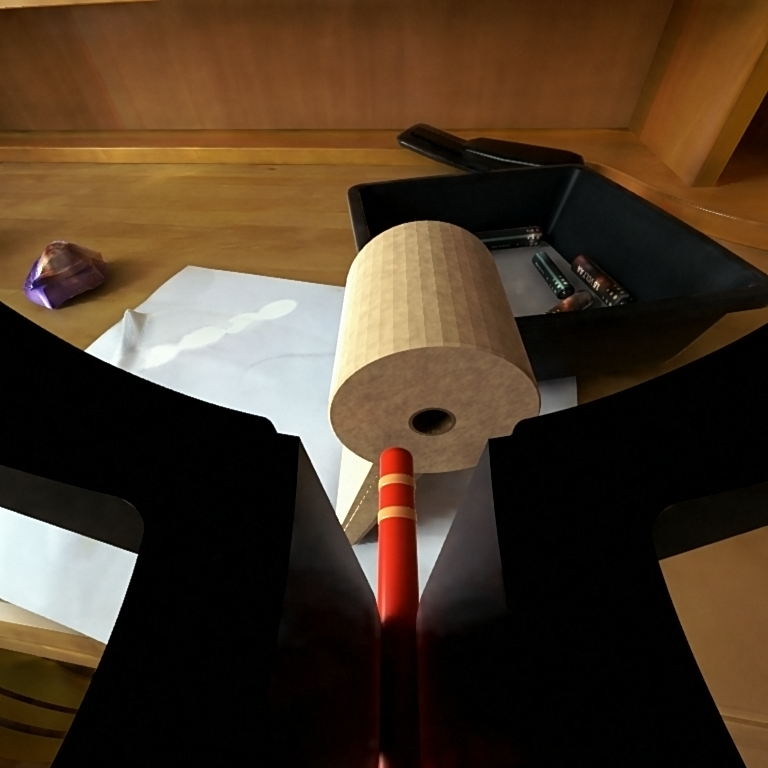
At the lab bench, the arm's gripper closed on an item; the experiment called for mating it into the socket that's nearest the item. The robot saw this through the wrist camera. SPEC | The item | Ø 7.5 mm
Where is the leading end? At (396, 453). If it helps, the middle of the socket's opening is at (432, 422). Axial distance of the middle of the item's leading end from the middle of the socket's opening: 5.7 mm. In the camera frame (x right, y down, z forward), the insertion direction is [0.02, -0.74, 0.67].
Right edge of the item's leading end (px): (413, 452)
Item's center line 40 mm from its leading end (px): (399, 685)
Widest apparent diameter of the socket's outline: 41 px
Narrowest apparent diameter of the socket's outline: 24 px
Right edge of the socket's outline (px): (452, 421)
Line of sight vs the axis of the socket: 54 degrees
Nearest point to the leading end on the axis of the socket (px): (434, 444)
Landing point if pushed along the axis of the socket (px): (396, 431)

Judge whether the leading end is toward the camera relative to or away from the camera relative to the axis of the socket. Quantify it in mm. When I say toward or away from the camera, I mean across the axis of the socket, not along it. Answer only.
Away, 3.2 mm

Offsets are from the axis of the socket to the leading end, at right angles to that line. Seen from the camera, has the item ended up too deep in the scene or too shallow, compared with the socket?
Too deep

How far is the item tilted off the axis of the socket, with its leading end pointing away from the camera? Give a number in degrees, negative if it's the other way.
-1
